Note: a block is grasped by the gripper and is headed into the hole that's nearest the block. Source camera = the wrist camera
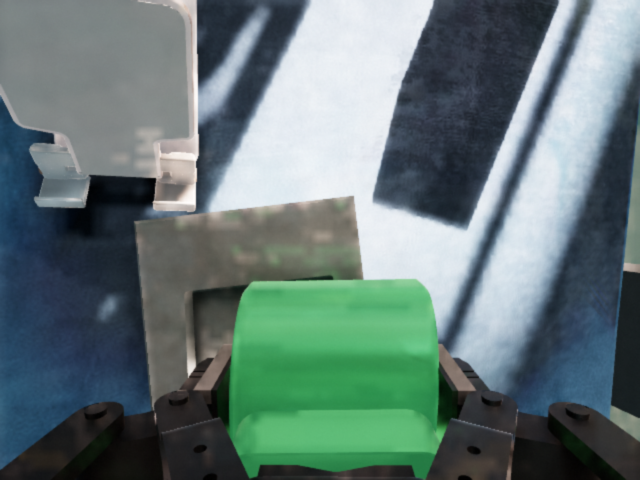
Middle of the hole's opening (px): [262, 356]
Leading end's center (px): [331, 356]
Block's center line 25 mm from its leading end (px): [332, 386]
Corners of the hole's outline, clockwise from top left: [177, 292], [332, 275], [349, 422], [191, 438]
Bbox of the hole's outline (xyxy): [177, 275, 349, 438]
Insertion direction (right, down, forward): [0.03, 0.04, 1.00]
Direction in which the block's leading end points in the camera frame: [0.01, -0.11, 0.99]
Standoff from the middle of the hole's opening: 14.5 mm
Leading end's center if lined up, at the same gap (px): [255, 365]
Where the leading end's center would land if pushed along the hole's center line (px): [331, 348]
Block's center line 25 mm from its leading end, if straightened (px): [331, 374]
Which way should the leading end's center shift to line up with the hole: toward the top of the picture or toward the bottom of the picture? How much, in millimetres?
3.7 mm down
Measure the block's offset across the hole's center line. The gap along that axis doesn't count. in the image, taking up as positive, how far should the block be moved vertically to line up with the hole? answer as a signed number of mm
-3.7 mm
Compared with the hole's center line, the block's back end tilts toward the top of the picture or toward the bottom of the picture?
Down
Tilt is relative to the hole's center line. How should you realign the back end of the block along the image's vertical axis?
Tilt it up
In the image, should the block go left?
Yes
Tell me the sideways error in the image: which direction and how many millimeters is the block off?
Right, 30.2 mm
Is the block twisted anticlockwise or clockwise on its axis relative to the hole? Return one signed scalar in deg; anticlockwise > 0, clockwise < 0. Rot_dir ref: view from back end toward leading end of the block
-5
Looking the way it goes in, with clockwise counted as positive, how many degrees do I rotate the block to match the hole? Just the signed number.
-5
